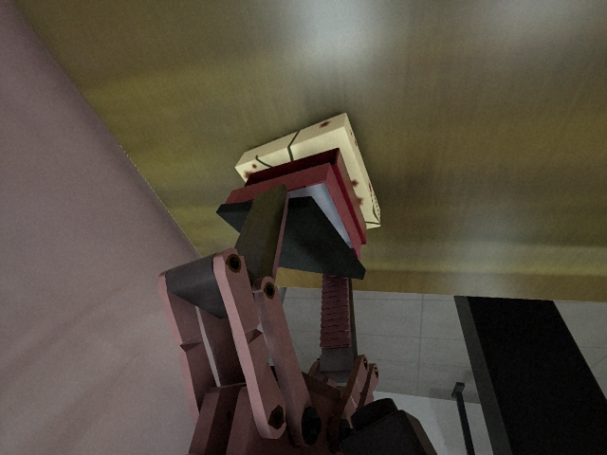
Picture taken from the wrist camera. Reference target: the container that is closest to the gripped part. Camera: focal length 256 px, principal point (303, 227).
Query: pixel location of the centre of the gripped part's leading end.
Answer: (293, 236)
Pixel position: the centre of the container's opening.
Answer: (293, 234)
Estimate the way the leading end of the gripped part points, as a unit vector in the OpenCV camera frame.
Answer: [0.38, -0.81, 0.45]
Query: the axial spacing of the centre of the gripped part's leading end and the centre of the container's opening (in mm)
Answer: 17 mm
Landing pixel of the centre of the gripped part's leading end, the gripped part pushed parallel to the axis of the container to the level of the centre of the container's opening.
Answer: (297, 219)
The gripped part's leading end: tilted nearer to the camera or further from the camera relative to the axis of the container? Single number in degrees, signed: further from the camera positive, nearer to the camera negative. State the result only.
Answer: -16.1
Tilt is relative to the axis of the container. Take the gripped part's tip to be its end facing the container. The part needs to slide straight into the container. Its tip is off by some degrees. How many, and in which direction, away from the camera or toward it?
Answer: 16.1 degrees, toward the camera.
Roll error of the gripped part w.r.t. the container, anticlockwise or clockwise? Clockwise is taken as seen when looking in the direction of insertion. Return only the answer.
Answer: Anticlockwise
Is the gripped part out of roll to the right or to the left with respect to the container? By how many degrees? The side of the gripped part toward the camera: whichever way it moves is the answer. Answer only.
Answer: Left, 5.4°
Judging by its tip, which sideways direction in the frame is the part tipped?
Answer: Right
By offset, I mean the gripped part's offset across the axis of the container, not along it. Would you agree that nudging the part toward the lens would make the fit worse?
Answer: Yes
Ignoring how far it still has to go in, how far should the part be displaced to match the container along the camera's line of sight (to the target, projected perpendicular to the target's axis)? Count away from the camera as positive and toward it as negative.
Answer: +17 mm
